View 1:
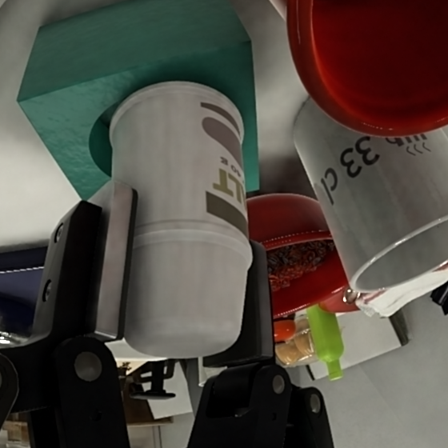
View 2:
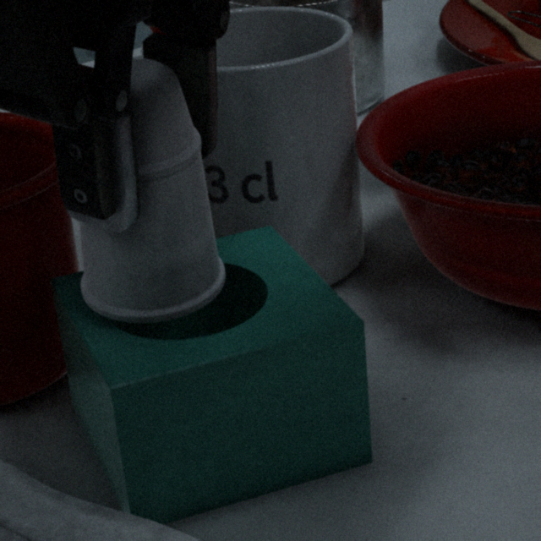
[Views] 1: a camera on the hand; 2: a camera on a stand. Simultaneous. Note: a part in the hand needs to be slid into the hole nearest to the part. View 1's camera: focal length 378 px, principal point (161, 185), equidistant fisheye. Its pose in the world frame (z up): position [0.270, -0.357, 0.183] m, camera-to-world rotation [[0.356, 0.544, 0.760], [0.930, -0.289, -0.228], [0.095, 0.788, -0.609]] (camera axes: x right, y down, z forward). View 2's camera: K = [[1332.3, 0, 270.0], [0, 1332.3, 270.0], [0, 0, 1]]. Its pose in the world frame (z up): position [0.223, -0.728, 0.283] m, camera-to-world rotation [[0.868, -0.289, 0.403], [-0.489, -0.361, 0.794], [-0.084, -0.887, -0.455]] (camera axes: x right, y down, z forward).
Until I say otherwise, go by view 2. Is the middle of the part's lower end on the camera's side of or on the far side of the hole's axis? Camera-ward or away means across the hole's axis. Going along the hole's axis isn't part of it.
far side
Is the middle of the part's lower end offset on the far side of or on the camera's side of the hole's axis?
far side
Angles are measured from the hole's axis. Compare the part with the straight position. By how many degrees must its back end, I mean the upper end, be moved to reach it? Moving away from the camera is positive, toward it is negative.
+5.7°
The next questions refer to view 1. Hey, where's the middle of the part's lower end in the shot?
(176, 133)
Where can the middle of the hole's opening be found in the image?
(158, 144)
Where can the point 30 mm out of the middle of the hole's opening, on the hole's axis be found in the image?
(167, 212)
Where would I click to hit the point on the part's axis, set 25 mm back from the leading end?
(178, 192)
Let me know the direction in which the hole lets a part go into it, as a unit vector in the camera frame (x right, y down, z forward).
[-0.10, -0.79, 0.61]
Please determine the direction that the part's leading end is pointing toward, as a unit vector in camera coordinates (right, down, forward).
[0.00, -0.80, 0.60]
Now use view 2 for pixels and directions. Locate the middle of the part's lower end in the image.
(153, 282)
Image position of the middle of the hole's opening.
(186, 298)
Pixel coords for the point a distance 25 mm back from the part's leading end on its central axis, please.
(145, 214)
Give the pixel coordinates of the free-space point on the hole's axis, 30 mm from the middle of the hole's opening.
(175, 212)
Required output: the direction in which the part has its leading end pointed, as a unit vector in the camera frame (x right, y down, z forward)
[0.06, 0.84, 0.54]
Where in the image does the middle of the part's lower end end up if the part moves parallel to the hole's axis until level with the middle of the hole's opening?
(155, 294)
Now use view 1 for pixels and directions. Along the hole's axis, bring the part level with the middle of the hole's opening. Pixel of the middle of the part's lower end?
(175, 125)
